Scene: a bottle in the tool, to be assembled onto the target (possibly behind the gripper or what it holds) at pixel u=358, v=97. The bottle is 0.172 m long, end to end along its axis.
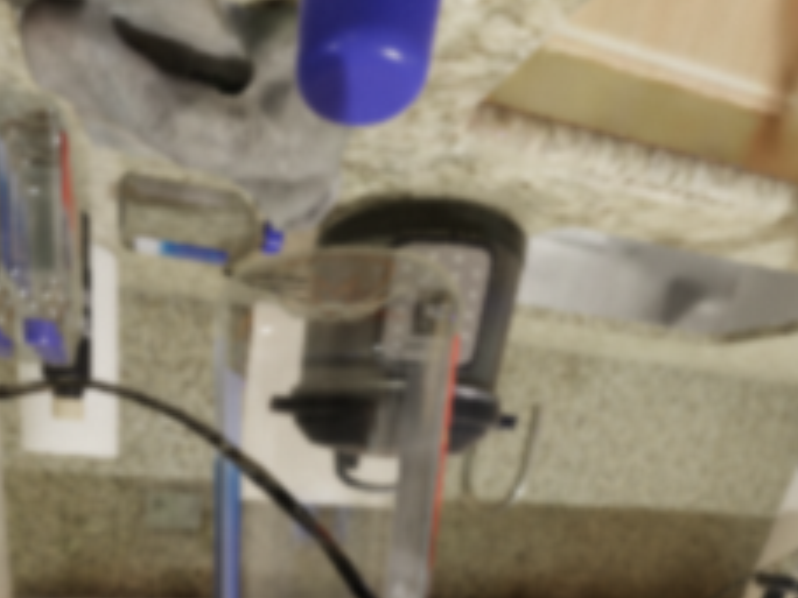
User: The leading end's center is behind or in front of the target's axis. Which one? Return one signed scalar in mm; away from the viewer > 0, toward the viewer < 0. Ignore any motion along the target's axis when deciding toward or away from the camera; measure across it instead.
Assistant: 4.2
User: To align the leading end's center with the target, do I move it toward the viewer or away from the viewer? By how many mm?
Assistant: toward, 4.2 mm
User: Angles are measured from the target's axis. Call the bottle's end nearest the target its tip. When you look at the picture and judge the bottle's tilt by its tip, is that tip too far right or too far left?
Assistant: The tip is too far left.
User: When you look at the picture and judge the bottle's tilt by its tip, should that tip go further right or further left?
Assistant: The tip should go further right.
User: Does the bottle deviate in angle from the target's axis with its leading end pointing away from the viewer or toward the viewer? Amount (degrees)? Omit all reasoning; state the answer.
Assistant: away, 3.1 deg
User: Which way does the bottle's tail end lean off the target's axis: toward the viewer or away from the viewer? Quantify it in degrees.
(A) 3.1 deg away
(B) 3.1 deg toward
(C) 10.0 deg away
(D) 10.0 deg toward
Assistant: B
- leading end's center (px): [332, 282]
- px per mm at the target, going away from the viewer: 2.7
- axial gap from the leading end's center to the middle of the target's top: 36.2 mm
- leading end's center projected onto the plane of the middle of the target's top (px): [352, 108]
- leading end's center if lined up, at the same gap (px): [336, 277]
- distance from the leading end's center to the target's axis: 4.3 mm
